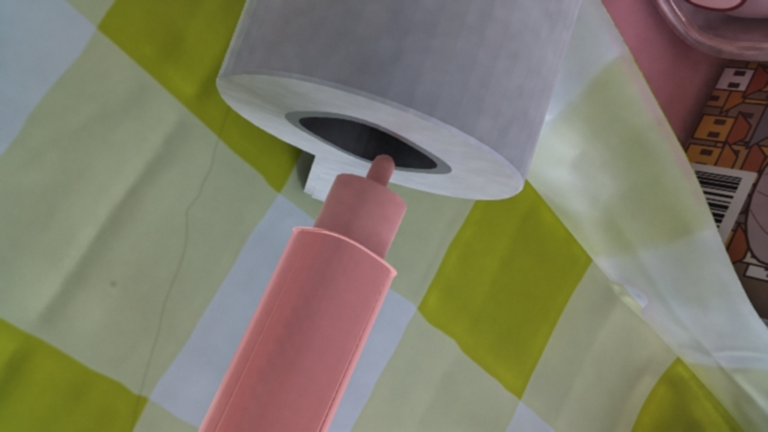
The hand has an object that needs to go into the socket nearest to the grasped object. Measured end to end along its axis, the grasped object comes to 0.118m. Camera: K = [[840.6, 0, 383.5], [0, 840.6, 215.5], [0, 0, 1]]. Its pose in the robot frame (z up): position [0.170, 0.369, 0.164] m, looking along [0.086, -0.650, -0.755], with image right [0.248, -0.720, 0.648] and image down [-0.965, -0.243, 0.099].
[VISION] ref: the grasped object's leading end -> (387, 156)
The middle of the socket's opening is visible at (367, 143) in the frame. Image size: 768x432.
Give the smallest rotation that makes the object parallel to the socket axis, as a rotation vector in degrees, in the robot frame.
[0, -3, 9]
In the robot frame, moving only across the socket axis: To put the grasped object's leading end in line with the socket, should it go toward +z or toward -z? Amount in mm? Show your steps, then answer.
Move to the right ≈ -3.4 mm, along [-0.08, -0.78, 0.62]
Move away from the viewer ≈ 1.8 mm, along [-0.06, -0.62, -0.78]
z: -3.4 × 0.62 + 1.8 × -0.78 = -3.5 mm
=> 3.5 mm -z
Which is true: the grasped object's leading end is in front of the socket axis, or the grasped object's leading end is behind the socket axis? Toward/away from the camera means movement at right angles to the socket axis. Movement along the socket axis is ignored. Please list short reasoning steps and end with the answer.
Leading end at (387, 156), socket at (367, 143)
Gap along the axis ≈ 1.1 mm
Pushed straight in, it lands at (390, 148)
Its miss has a component of 2.7 px toward the viewer
Scale that way ≈ 1.5 px/mm
Offset = 2.7 / 1.5 = 1.8 mm
=> in front
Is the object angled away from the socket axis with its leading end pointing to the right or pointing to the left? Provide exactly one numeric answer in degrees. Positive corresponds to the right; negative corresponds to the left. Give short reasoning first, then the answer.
Leading end at (387, 156)
30 mm back along its center line: (303, 341)
If it were straight, that would be at (321, 349)
The difference has a component of 19.7 px to the left
At about 7.11 px/mm, that's 19.7 / 7.11 = 2.8 mm
Its tail end leans asin(2.8 / 30) = 5° that way, so its leading end points to the right
=> 5
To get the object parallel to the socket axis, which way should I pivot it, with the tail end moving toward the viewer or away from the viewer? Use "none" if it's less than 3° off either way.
away
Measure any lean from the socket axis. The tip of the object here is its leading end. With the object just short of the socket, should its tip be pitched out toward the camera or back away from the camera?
Out toward the camera
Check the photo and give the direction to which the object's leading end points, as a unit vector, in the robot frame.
[0.97, -0.25, -0.05]
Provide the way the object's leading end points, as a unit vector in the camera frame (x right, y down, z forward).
[0.39, -0.88, 0.29]
